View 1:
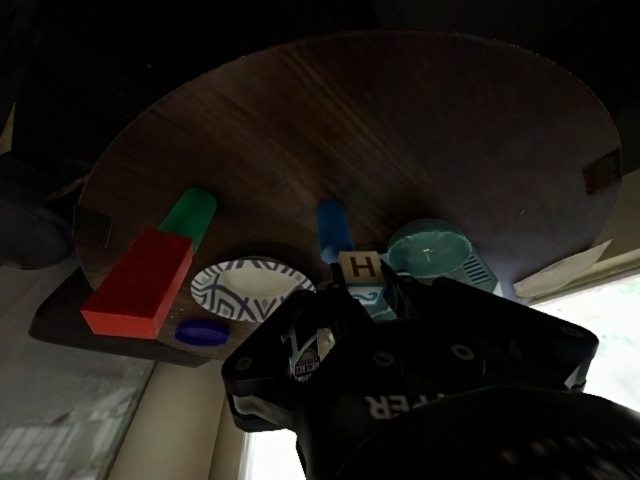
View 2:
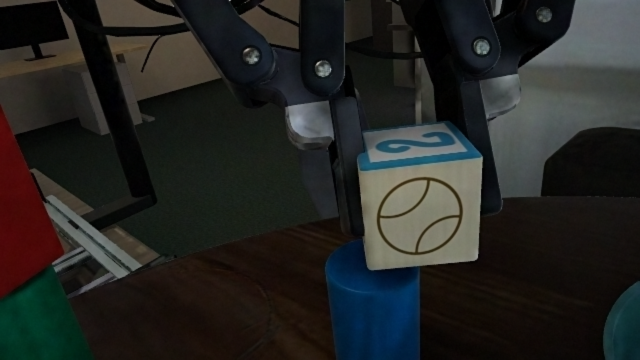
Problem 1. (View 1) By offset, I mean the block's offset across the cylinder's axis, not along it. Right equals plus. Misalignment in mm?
12 mm
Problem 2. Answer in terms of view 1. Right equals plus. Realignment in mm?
-12 mm
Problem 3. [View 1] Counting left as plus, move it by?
12 mm
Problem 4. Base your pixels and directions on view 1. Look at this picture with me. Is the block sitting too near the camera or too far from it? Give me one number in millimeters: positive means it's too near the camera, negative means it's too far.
-4 mm
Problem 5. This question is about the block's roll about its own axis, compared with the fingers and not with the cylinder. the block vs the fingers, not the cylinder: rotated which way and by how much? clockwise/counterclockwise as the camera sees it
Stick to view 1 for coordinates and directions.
clockwise, 7°
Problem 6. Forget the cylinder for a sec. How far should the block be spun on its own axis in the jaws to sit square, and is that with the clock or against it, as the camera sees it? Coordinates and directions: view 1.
7 degrees against the clock
